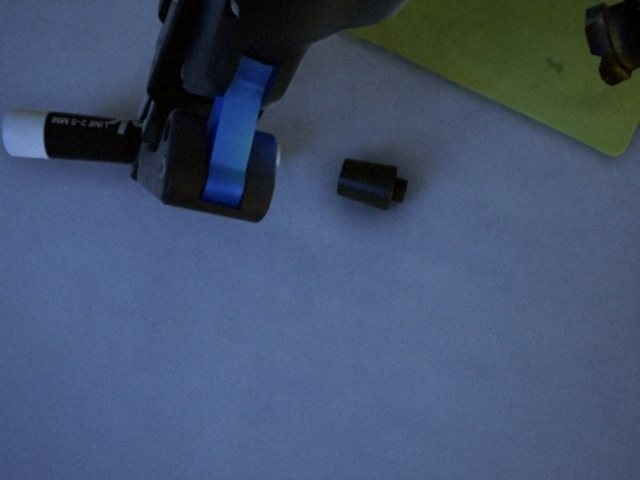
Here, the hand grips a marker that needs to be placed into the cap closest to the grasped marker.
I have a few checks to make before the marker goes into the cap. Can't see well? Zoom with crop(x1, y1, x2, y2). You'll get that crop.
crop(250, 100, 370, 220)
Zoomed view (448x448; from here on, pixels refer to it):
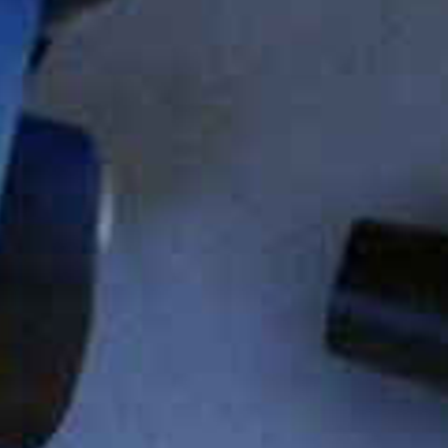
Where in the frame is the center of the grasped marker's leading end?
[111, 207]
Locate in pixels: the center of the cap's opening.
[341, 285]
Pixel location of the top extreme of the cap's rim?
[356, 222]
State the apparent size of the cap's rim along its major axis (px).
129 px
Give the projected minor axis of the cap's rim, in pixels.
11 px
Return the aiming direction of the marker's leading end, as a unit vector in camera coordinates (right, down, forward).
[0.99, 0.07, 0.15]
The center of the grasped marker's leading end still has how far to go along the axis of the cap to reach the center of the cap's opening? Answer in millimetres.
28.0 mm
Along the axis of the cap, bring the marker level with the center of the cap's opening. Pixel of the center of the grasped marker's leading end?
[346, 264]
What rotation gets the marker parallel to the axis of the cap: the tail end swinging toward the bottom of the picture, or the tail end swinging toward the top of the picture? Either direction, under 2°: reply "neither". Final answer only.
up
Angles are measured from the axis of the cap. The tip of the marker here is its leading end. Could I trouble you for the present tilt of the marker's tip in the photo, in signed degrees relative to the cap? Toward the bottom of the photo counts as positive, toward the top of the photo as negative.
-8°
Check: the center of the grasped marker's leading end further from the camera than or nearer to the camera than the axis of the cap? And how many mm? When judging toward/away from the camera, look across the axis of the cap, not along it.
Hard to tell from this view: probably between 6.0 mm nearer and 14.0 mm further. I'd look again from closer, or from another side.
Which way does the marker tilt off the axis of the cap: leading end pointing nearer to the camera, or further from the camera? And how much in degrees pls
further, 16°
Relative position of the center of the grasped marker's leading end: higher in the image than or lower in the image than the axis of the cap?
higher
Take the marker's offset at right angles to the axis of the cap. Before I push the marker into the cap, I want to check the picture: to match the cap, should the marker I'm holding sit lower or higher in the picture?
lower
